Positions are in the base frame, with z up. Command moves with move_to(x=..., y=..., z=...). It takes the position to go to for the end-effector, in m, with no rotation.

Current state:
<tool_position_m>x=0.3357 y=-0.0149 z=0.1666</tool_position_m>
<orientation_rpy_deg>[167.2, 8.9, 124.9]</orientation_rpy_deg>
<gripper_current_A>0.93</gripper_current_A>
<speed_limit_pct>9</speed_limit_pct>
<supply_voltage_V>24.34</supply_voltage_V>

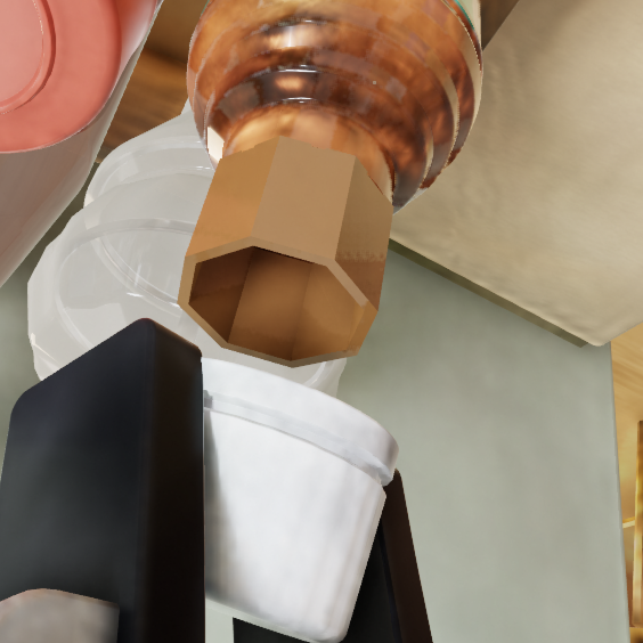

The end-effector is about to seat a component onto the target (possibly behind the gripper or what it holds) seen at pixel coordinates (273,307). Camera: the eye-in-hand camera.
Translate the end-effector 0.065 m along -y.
move_to(x=0.3357, y=-0.0799, z=0.1666)

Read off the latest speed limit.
9%

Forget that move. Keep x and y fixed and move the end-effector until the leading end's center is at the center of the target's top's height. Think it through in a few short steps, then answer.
Now at x=0.3357 y=-0.0149 z=0.1666
Move by x=0.0000 y=0.0000 z=-0.0125
x: 0.3357 + 0.0000 = 0.3357
y: -0.0149 + 0.0000 = -0.0149
z: 0.1666 - 0.0125 = 0.1541
=> move_to(x=0.3357, y=-0.0149, z=0.1541)
